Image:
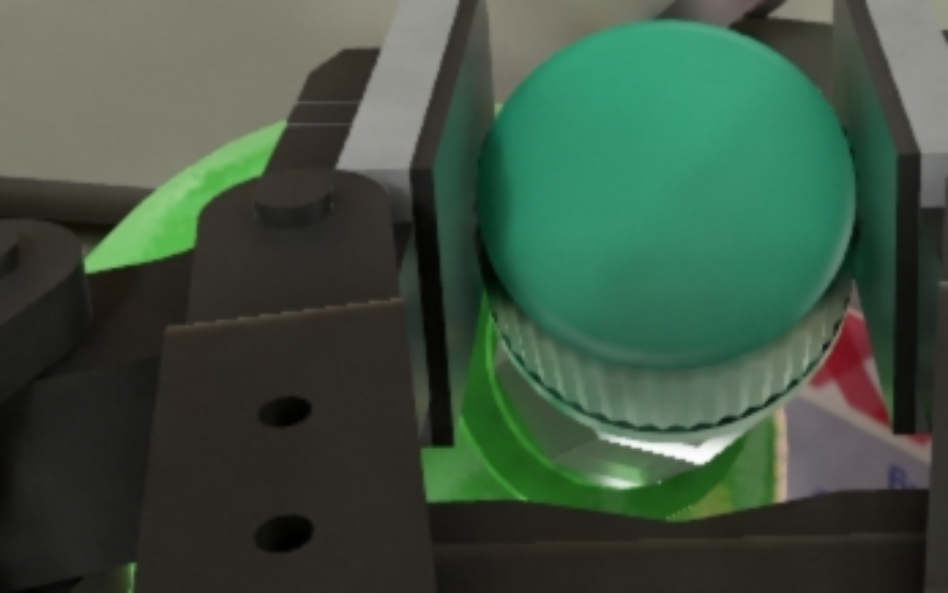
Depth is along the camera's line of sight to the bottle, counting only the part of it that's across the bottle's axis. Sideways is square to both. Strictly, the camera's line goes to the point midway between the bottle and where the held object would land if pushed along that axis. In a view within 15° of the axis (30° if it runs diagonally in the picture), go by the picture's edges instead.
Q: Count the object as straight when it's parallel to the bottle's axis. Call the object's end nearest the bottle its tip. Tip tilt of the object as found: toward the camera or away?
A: As found, the tip is tilted 18° away from the camera.
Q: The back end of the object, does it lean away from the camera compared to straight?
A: No
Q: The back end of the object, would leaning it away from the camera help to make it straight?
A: Yes
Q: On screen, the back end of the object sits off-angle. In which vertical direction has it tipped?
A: Up
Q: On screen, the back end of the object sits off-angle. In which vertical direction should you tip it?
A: Down
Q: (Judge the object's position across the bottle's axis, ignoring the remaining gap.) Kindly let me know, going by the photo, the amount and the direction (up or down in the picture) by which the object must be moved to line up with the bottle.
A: Down, 4.5 mm
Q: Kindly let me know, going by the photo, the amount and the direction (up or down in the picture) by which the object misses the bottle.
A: Up, 4.5 mm
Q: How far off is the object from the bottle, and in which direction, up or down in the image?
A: 4.5 mm up
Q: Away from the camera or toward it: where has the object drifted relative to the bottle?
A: Toward it
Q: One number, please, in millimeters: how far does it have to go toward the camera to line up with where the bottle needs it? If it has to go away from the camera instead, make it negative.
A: -3.7 mm
